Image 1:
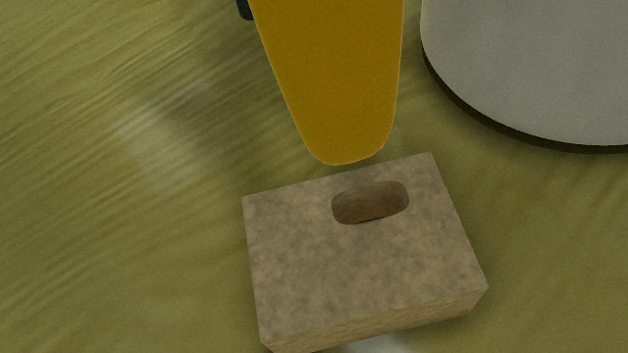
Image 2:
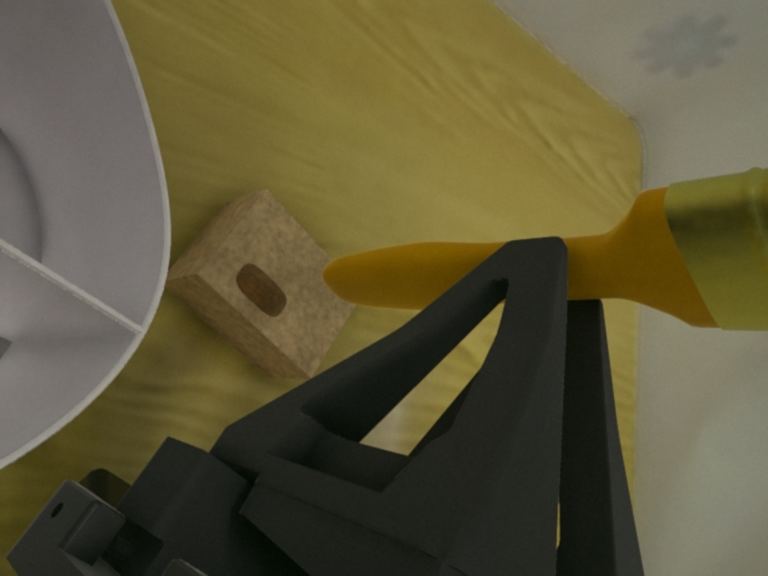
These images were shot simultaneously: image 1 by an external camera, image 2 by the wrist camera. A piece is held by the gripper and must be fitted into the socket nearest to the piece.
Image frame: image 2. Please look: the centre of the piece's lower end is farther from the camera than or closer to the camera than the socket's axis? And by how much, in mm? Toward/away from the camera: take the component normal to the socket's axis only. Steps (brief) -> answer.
Image 2: leading end at [332, 283], socket at [262, 290]
Image 1: leading end at [351, 155], socket at [369, 202]
Let g be the gap along the axis, d the offset away from image 2's camera, and s the offset downward in image 2
s ≈ 0.9 mm
In image 2 it looks 22.7 mm out along the axis: 0.53 g + 0.85 d = 22.7
In image 1 it looks 10.3 mm out along the axis: 0.46 g - 0.79 d + 0.41 s = 10.3
Solving: g = 32.6 mm, d = 6.4 mm
=> farther, 6.4 mm
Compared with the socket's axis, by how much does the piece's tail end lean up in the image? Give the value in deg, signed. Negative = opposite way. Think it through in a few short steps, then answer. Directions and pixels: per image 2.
Leading end at [332, 283]
50 mm back along its center line: [444, 276]
If it were straight, that would be at [445, 266]
The difference has a component of 9.5 px down in the image
At about 3.71 px/mm, that's 9.5 / 3.71 = 2.6 mm
Its tail end leans asin(2.6 / 50) = 3° that way, so its leading end points up in the image
=> -3
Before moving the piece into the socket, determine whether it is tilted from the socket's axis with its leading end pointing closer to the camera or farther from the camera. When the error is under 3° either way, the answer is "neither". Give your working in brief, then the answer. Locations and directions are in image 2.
Leading end at [332, 283]
50 mm back along its center line: [444, 276]
If it were straight, that would be at [445, 266]
The difference has a component of 1.8 px closer to the camera
At about 2.47 px/mm, that's 1.8 / 2.47 = 0.7 mm
Its tail end leans asin(0.7 / 50) = 1° that way, so its leading end points farther from the camera
=> neither
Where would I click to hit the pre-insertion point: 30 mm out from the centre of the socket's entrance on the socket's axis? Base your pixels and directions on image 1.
[368, 142]
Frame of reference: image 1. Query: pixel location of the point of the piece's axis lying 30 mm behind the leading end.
[334, 48]
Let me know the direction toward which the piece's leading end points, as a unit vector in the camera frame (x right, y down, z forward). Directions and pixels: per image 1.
[0.16, 0.54, 0.83]
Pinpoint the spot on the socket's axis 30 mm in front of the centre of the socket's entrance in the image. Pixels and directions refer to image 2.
[311, 283]
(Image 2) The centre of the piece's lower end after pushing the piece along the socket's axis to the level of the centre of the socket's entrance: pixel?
[277, 290]
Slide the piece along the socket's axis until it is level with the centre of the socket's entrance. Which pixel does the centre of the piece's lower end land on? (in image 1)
[356, 218]
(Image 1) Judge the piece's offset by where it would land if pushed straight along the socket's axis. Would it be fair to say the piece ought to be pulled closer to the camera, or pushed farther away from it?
pushed
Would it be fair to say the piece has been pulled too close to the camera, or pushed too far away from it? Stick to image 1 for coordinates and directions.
pulled
